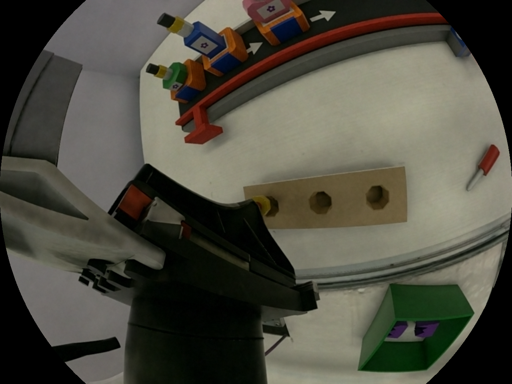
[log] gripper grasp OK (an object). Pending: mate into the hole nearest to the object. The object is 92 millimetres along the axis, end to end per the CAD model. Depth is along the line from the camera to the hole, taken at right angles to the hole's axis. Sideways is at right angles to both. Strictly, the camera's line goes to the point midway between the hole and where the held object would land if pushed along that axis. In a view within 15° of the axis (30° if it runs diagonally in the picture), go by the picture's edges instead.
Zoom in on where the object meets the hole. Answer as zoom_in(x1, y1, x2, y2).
zoom_in(210, 160, 310, 260)
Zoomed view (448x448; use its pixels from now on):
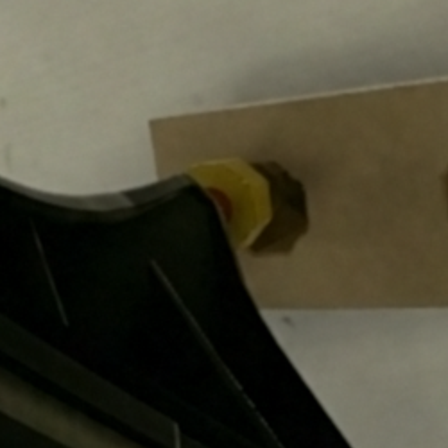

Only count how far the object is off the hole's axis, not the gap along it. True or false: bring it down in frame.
True

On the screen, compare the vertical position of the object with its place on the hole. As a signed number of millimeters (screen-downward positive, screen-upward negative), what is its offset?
-5 mm

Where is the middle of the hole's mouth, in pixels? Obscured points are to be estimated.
(263, 210)

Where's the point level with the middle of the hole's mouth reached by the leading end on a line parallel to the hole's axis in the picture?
(256, 191)

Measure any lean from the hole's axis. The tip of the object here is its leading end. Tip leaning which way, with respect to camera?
Away from the camera.

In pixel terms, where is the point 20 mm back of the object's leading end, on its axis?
(224, 204)

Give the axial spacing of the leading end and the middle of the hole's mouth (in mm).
4 mm

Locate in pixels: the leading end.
(250, 193)

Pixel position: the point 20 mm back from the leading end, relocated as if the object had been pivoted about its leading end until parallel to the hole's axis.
(212, 209)

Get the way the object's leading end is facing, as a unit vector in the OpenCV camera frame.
[0.35, -0.07, 0.93]
